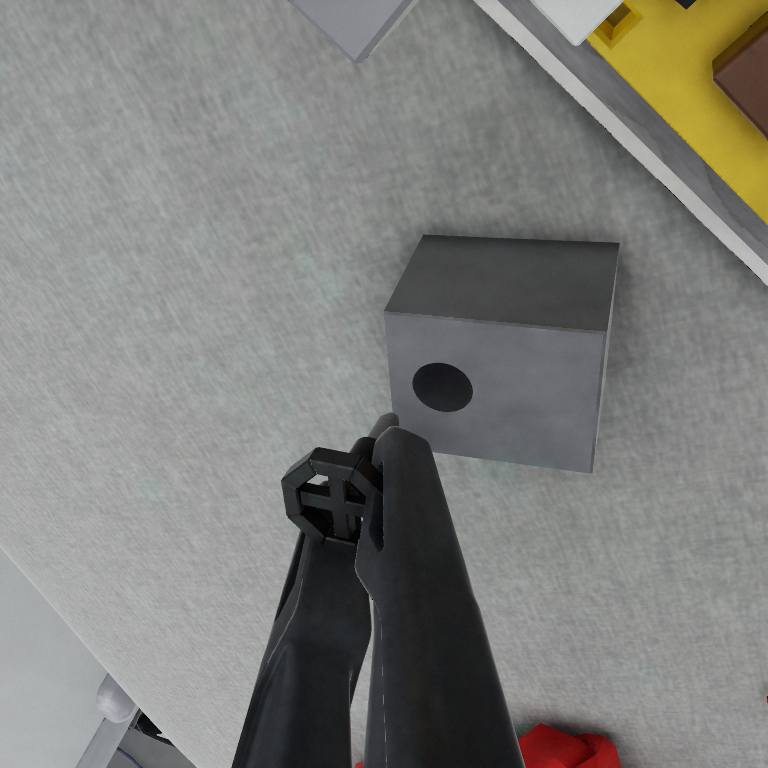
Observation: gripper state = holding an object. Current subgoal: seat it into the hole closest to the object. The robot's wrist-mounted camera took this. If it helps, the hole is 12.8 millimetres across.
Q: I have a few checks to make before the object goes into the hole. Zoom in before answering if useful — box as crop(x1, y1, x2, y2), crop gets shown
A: crop(250, 270, 570, 590)
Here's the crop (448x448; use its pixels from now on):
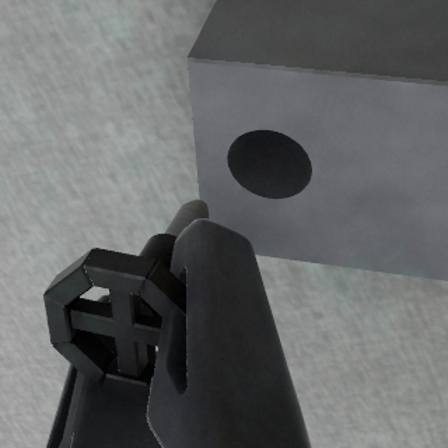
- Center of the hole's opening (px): (269, 165)
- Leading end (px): (199, 206)
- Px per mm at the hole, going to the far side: 5.2
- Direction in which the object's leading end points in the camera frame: [0.35, -0.54, 0.77]
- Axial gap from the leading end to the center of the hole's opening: 15.3 mm
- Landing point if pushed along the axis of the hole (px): (227, 141)
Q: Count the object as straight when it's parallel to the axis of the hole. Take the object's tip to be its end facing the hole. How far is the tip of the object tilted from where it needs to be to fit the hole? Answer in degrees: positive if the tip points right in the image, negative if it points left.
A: +5.3°
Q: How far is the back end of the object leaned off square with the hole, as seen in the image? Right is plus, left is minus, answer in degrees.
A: -5.3°
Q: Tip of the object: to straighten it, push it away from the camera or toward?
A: Toward
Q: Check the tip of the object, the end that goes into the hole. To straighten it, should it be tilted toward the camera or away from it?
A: Toward the camera
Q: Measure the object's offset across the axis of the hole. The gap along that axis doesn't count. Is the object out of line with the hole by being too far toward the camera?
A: Yes
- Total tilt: 5.7°
